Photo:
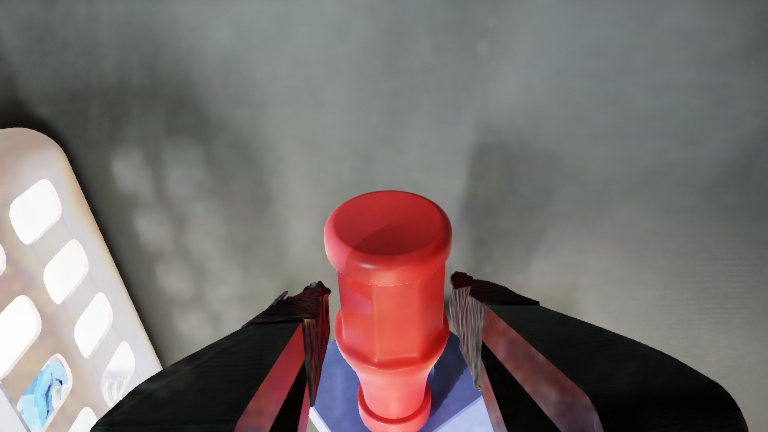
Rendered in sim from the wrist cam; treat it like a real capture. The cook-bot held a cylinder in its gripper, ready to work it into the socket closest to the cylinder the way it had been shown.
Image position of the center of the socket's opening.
[396, 377]

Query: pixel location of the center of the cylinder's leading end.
[394, 408]

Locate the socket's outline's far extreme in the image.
[386, 354]

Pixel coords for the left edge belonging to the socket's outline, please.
[359, 393]

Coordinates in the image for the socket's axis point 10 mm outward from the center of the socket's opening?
[388, 357]

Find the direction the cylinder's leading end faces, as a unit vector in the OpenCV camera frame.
[0.03, 0.81, 0.59]

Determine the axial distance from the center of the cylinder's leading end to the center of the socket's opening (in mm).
4.6 mm

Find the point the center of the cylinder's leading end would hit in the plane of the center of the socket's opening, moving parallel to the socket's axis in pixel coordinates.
[398, 418]

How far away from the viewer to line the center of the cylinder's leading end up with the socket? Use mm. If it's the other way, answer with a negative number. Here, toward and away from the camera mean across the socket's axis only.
+18.3

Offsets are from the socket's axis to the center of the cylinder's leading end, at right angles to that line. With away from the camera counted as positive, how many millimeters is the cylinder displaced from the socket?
-18.3 mm

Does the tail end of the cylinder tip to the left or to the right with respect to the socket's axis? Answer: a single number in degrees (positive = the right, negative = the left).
+12

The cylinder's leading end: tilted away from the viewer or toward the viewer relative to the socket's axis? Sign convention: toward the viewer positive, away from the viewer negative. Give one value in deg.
-13

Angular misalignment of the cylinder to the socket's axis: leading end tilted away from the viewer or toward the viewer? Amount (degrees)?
away, 13°

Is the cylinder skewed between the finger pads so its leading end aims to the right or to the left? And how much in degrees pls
right, 1°
